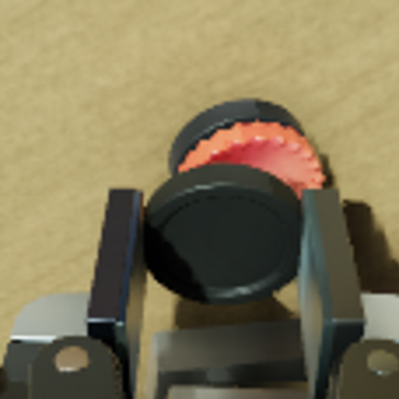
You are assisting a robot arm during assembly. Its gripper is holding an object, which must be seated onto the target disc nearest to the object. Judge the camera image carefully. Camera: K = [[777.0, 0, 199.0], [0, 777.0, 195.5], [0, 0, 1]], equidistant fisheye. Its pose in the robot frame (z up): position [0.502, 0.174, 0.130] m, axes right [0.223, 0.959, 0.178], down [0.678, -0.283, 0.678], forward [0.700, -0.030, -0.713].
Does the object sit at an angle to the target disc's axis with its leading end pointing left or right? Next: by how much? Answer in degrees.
Right, 10 degrees
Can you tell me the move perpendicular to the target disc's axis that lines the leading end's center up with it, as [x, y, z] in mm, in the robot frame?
[8.9, 7.5, 0.0]
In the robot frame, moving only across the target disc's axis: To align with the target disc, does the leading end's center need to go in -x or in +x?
+x
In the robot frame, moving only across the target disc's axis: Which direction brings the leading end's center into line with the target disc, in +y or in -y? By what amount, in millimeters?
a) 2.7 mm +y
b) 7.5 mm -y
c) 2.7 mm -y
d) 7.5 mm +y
d
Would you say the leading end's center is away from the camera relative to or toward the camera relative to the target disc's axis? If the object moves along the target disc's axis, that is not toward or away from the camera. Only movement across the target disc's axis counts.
Toward
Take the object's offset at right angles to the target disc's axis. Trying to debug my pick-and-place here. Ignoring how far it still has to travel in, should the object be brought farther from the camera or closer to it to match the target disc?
Farther
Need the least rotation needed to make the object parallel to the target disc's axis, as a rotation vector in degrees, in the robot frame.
[-10, 5, 0]
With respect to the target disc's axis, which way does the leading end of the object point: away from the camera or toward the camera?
Away
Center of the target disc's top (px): [253, 197]
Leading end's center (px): [224, 226]
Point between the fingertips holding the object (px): [224, 229]
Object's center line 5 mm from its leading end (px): [224, 244]
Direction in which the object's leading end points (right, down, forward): [0.02, -0.65, 0.76]
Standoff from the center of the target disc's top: 14.0 mm
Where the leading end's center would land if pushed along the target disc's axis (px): [210, 178]
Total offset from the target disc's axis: 11.6 mm
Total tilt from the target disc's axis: 12 degrees
